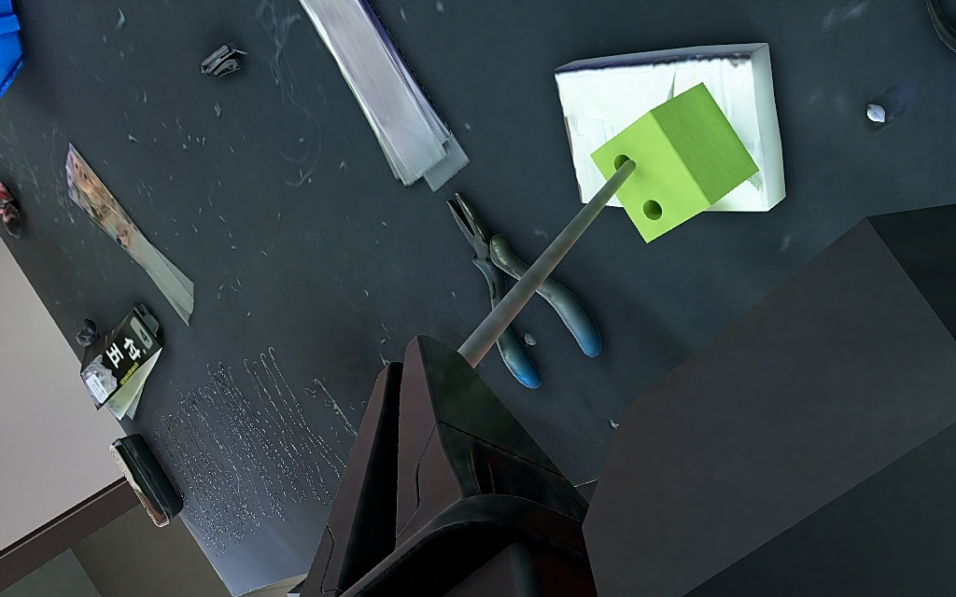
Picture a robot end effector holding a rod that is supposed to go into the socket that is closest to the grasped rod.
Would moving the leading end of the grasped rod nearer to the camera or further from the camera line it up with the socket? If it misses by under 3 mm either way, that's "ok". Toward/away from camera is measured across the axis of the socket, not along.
Further

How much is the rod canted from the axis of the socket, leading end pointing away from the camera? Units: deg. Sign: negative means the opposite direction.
23

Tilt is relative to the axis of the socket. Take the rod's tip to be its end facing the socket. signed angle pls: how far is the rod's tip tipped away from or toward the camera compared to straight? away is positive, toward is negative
+23°

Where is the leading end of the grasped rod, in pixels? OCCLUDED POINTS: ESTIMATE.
[630, 165]

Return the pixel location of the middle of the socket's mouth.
[623, 165]

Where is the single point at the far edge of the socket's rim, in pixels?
[615, 169]

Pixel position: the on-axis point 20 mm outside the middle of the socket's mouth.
[596, 181]

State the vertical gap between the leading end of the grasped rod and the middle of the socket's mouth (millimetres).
3.0 mm

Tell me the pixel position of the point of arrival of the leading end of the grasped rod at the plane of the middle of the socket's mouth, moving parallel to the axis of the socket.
[633, 163]

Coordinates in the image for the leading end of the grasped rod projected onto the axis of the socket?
[619, 167]

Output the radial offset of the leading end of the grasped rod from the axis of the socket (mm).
5.3 mm
